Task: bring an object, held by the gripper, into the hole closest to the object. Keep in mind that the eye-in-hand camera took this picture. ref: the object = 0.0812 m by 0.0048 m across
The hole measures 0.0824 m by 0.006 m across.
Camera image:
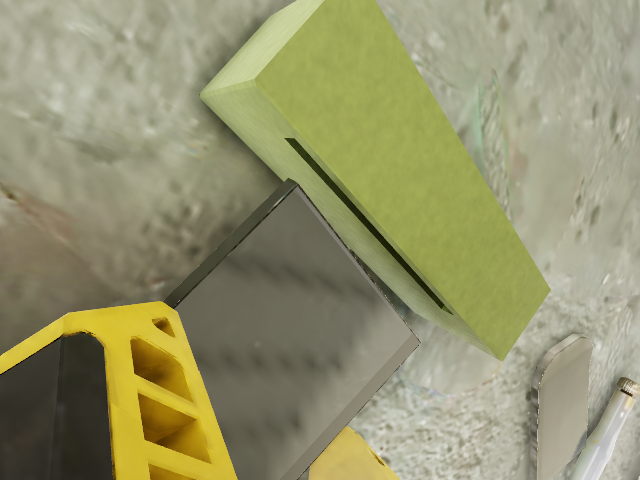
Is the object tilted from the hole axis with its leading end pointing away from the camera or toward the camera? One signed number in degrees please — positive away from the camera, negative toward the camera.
0

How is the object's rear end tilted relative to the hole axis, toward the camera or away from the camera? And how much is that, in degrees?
0 deg

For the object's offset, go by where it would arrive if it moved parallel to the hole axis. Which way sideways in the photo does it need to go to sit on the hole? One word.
left

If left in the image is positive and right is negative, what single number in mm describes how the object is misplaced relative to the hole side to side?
-3 mm

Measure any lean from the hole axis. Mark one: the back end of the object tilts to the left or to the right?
left

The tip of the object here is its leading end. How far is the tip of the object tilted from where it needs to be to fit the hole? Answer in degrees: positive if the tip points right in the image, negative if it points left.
+6°

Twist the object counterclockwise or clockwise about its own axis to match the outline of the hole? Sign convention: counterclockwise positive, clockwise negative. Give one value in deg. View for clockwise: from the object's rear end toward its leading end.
9

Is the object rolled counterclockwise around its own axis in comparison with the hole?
No

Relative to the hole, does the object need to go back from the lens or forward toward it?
Forward toward the lens, 3 mm.

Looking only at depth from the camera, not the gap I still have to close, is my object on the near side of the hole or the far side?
It's on the far side.

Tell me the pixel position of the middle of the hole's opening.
[383, 241]

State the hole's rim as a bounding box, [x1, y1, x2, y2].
[283, 137, 454, 316]

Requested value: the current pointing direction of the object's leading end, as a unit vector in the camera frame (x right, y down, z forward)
[0.70, -0.71, 0.12]

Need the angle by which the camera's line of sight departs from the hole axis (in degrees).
76

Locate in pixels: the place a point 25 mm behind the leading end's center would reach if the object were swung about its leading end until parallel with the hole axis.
[315, 346]

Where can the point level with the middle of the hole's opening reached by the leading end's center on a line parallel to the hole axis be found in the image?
[389, 249]
